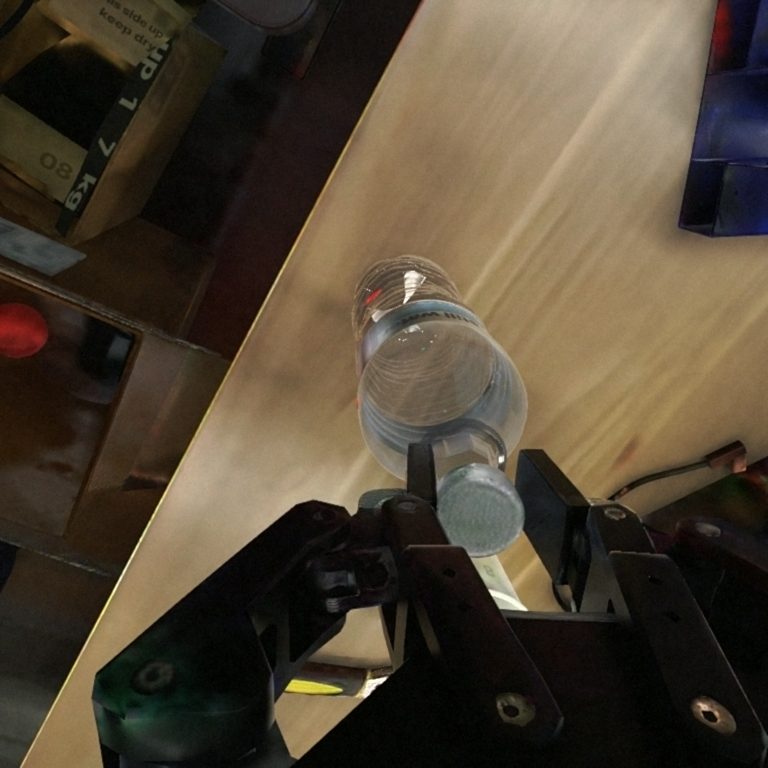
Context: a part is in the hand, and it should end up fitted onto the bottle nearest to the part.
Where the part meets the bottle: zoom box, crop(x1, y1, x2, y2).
crop(420, 400, 560, 540)
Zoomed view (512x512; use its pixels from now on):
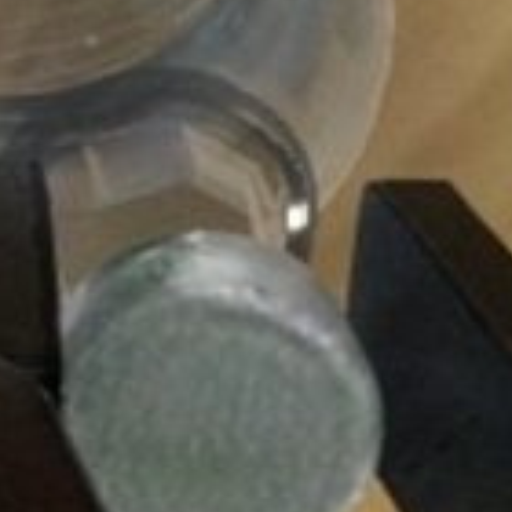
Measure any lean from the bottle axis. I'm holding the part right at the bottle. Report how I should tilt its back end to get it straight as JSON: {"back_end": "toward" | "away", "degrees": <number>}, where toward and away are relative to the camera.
{"back_end": "away", "degrees": 4.4}
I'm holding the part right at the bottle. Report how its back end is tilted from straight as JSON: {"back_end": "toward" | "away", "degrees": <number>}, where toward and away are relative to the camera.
{"back_end": "toward", "degrees": 4.4}
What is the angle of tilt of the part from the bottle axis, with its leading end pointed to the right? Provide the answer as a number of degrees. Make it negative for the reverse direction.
+0.7
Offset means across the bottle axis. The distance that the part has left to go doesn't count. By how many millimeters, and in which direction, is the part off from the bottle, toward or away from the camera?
6.5 mm away from the camera
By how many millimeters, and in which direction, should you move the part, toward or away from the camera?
6.5 mm toward the camera
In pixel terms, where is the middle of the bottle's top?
[168, 282]
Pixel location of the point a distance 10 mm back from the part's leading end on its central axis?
[220, 444]
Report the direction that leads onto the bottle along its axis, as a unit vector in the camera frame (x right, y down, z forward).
[-0.06, -0.42, 0.91]
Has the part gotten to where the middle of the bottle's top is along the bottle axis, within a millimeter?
no
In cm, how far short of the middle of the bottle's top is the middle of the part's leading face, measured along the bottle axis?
0.40 cm
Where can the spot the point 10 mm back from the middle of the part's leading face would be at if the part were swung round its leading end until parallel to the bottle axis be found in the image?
[224, 451]
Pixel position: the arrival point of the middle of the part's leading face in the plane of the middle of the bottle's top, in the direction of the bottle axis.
[188, 343]
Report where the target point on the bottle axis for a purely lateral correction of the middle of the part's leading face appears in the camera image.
[177, 310]
